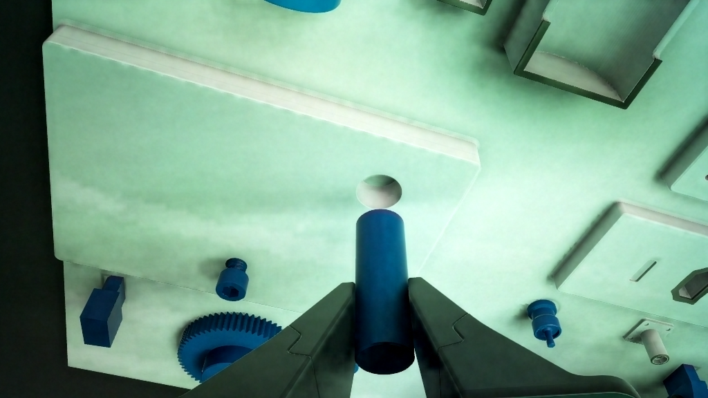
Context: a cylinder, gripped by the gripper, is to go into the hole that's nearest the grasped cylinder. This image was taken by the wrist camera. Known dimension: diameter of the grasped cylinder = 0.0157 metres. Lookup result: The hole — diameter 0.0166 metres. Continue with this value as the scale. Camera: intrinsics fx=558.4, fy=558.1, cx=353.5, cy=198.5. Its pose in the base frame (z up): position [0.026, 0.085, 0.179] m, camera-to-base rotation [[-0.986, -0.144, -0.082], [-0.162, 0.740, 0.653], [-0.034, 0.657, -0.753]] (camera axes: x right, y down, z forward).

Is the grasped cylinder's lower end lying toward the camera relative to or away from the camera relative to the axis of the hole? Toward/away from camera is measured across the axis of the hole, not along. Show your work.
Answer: Leading end at [380, 225], hole at [379, 192]
Gap along the axis ≈ 27.4 mm
Pushed straight in, it lands at [379, 172]
Its miss has a component of 19.9 px toward the camera
Scale that way ≈ 2.1 px/mm
Offset = 19.9 / 2.1 = 9.5 mm
=> toward
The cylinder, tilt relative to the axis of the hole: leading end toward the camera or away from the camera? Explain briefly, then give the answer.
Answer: Leading end at [380, 225]
30 mm back along its center line: [382, 300]
If it were straight, that would be at [380, 298]
The difference has a component of 2.3 px away from the camera
At about 2.23 px/mm, that's 2.3 / 2.23 = 1.0 mm
Its rear end leans asin(1.0 / 30) = 2° that way, so its leading end points toward the camera
=> toward
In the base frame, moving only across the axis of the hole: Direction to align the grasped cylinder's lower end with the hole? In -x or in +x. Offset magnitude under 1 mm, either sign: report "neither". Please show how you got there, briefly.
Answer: Move right ≈ -0.3 mm, along [-0.98, -0.19, 0.00]
Move away from the camera ≈ 9.4 mm, along [-0.19, 0.98, 0.00]
x: -0.3 × -0.98 + 9.4 × -0.19 = -1.5 mm
=> -x
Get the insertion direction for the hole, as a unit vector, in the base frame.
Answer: [0.00, 0.00, -1.00]
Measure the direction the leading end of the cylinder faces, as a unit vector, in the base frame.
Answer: [0.03, -0.03, -1.00]
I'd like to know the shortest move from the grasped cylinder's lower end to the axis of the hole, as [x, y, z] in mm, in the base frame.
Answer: [-1.5, 9.3, 0.0]
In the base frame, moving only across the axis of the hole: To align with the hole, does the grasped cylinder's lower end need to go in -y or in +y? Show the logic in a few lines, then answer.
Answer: Move right ≈ -0.3 mm, along [-0.98, -0.19, 0.00]
Move away from the camera ≈ 9.4 mm, along [-0.19, 0.98, 0.00]
y: -0.3 × -0.19 + 9.4 × 0.98 = 9.3 mm
=> +y
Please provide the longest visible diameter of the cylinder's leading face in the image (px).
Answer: 48 px
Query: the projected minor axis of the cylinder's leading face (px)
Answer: 34 px
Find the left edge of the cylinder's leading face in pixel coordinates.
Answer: [355, 225]
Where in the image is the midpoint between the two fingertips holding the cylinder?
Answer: [385, 289]
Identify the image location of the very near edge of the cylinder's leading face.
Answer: [380, 207]
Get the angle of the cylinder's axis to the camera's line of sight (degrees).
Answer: 46°
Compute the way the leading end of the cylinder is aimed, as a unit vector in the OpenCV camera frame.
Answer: [0.01, -0.68, 0.73]
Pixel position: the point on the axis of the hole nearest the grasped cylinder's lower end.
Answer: [379, 245]
